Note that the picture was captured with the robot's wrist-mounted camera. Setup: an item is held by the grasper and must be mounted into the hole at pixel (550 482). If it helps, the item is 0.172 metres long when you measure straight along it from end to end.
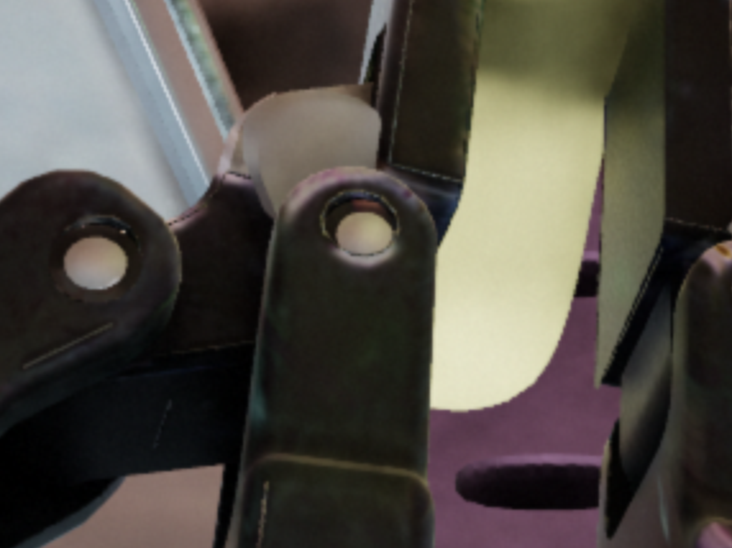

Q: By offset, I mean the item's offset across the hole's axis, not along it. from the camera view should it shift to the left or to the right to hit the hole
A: to the right
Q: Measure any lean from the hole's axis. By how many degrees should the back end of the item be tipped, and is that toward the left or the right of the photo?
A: 16°, toward the left.
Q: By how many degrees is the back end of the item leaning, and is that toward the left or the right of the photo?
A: 16°, toward the right.
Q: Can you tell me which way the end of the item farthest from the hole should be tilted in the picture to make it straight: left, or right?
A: Left
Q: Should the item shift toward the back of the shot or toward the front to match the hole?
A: Toward the front
